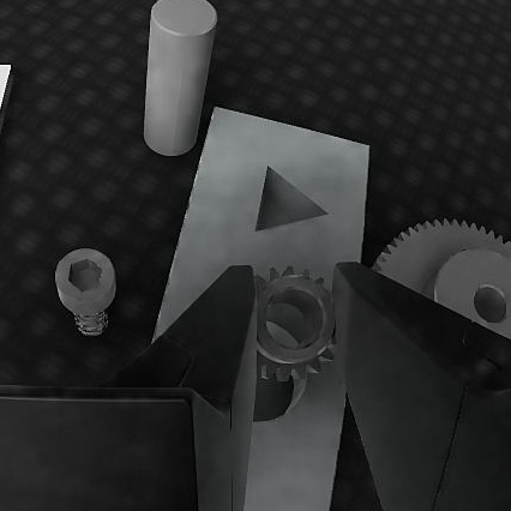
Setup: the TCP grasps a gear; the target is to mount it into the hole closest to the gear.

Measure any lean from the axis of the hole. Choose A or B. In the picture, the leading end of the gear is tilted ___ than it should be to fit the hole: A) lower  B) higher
B
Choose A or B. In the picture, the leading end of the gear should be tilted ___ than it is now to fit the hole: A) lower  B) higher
A
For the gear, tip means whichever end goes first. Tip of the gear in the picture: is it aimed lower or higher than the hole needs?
higher
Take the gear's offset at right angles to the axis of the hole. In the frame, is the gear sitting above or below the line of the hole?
Above
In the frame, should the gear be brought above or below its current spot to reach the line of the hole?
Below
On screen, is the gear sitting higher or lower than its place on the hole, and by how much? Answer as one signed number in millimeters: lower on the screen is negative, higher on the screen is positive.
+6.2 mm
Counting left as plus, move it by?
4.0 mm
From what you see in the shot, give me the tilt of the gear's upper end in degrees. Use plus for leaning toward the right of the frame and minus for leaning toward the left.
-7°
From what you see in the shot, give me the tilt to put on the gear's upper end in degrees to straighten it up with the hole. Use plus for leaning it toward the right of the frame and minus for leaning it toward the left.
7°
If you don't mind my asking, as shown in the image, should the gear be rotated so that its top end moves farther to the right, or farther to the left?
Its top end should move 7° farther to the right.
